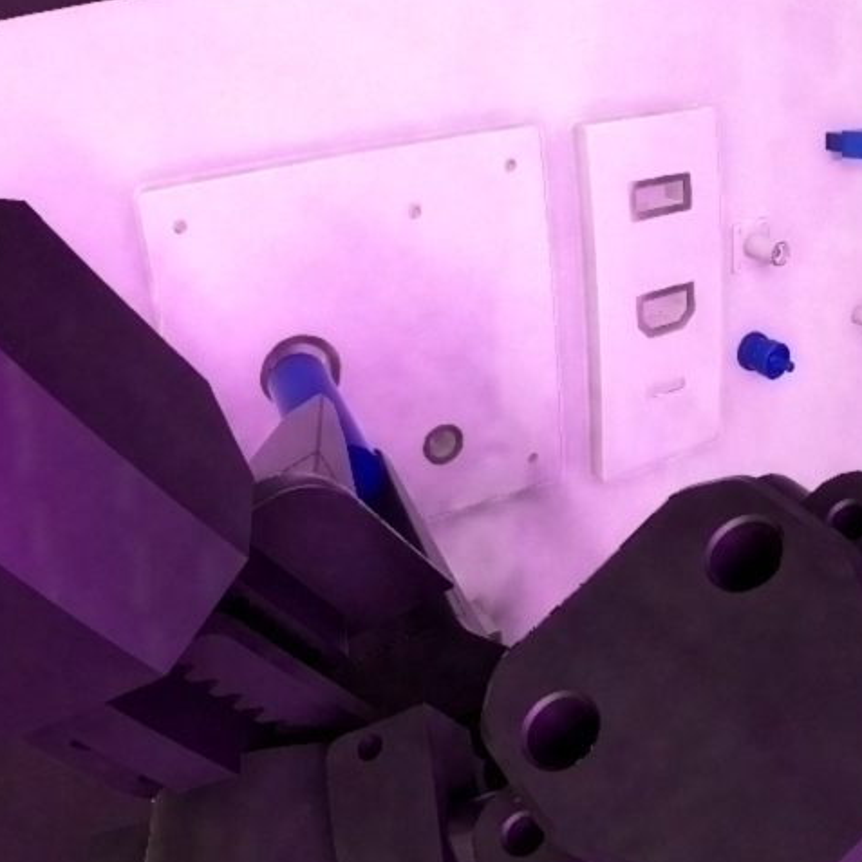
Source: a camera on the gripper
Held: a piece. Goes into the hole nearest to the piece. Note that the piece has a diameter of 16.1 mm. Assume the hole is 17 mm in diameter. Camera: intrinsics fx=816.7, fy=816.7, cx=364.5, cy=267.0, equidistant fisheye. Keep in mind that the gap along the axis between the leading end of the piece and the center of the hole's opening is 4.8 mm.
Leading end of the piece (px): [298, 380]
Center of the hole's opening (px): [300, 374]
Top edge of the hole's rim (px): [300, 343]
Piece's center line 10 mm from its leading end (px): [305, 397]
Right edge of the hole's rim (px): [332, 371]
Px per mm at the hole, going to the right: 3.7
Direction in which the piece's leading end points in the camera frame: [-0.27, -0.29, 0.92]
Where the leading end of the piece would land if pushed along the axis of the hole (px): [294, 374]
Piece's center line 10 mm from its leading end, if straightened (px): [306, 394]
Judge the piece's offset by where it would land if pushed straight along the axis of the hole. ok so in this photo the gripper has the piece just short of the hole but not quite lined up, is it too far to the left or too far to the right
too far to the left
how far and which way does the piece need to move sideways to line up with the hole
2 mm right
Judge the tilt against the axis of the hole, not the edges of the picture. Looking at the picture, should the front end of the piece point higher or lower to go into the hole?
lower
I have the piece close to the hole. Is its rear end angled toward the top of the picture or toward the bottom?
Bottom
